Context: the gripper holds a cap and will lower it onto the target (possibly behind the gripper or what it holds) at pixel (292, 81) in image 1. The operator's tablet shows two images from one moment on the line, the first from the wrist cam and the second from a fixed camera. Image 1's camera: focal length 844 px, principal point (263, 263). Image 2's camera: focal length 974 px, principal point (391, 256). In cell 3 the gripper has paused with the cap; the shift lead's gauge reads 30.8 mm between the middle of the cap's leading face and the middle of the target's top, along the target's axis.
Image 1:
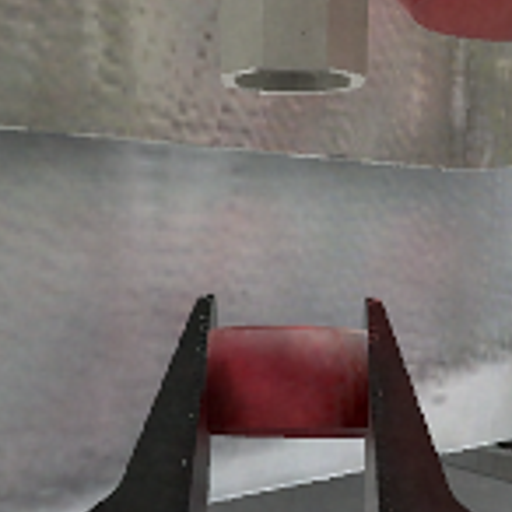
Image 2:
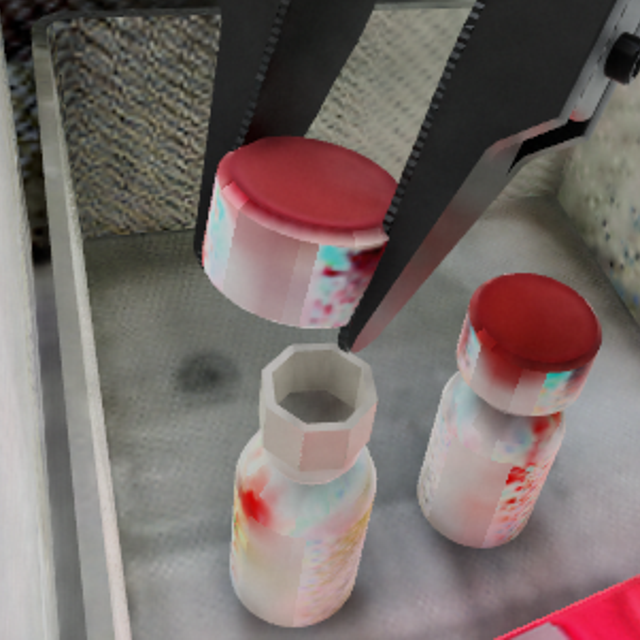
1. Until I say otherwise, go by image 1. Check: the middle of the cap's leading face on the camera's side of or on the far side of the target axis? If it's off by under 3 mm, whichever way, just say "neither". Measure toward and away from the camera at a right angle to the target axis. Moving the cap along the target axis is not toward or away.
Far side
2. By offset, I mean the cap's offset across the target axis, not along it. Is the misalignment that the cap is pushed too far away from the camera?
Yes
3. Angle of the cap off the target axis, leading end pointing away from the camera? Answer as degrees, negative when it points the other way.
12
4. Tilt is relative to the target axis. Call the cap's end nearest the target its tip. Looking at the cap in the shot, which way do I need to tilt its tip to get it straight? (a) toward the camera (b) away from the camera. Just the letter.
a
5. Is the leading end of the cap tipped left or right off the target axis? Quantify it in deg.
0°
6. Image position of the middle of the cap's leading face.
(288, 333)
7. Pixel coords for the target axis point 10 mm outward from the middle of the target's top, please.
(291, 166)
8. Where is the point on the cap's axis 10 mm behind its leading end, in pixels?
(288, 411)
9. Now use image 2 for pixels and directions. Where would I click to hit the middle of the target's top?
(319, 385)
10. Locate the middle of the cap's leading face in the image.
(295, 271)
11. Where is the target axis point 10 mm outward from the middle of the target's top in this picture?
(326, 340)
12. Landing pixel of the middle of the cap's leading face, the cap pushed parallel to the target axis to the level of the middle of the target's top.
(278, 426)
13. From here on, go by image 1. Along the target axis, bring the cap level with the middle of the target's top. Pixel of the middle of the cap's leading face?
(292, 96)
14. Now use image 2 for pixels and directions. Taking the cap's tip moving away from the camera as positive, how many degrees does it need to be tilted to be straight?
10°
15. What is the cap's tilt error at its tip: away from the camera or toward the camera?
The tip is off by 10° toward the camera.
